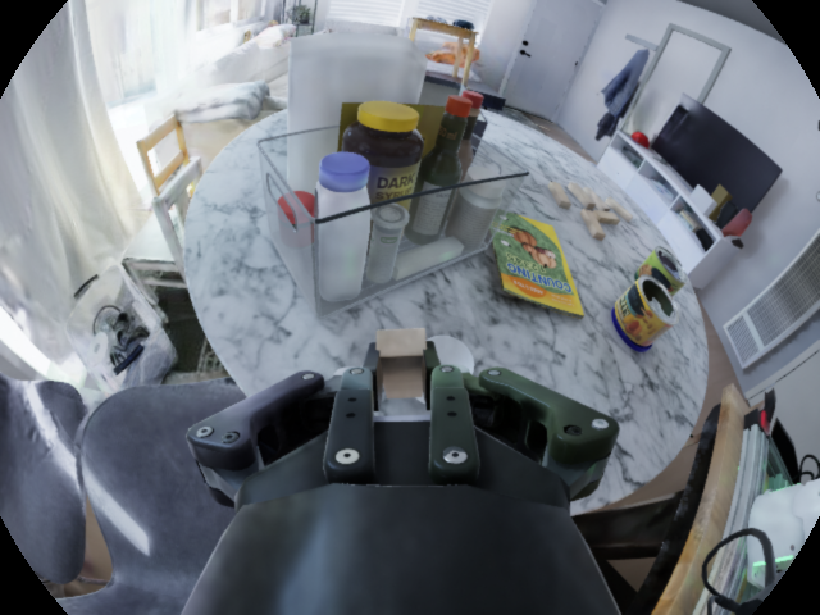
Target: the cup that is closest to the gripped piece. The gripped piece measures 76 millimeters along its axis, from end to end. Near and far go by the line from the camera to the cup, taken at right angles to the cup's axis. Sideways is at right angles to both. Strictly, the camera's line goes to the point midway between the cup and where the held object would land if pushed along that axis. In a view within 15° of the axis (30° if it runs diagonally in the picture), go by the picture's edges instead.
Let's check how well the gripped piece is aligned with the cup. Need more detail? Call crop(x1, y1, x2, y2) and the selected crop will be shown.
crop(300, 270, 560, 530)
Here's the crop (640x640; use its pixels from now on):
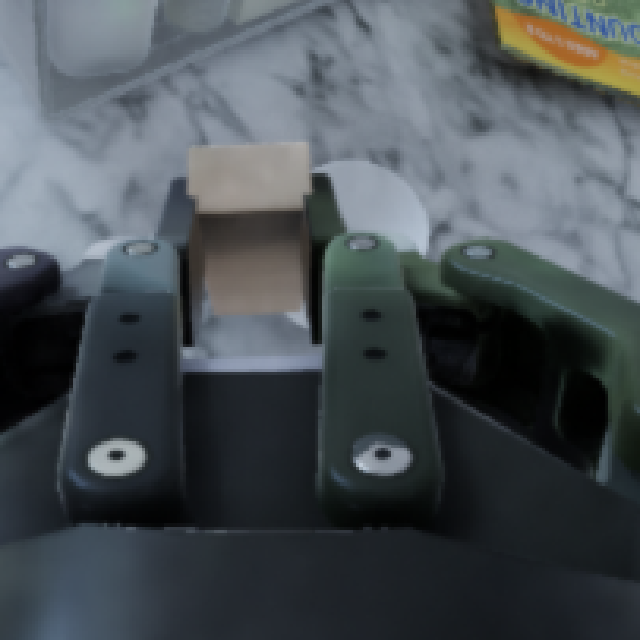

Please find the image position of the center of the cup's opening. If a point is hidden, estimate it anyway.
[361, 222]

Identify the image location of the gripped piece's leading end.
[256, 289]

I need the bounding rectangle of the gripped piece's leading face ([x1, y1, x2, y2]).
[212, 262, 301, 316]

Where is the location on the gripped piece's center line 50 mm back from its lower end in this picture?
[252, 225]

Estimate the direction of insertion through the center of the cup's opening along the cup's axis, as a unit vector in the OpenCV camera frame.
[-0.20, 0.58, 0.79]

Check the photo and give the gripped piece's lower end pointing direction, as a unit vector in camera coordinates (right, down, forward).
[0.00, 0.52, 0.85]

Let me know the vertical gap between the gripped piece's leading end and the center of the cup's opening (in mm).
6.8 mm

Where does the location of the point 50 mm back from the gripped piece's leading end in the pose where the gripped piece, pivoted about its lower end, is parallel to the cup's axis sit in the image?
[295, 211]

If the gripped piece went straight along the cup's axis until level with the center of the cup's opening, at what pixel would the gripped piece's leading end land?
[252, 297]

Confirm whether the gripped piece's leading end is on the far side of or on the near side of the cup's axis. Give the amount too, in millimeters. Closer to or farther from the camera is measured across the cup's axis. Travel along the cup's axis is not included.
Near side, 42.2 mm

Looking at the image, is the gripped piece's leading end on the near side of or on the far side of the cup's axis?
Near side

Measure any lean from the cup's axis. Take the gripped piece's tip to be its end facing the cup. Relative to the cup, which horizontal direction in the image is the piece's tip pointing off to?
Right

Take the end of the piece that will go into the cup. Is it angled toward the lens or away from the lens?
Away from the lens

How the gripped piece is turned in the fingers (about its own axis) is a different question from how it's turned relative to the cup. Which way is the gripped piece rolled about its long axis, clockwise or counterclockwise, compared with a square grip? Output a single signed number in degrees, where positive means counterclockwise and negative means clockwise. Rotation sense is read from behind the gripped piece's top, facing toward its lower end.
2
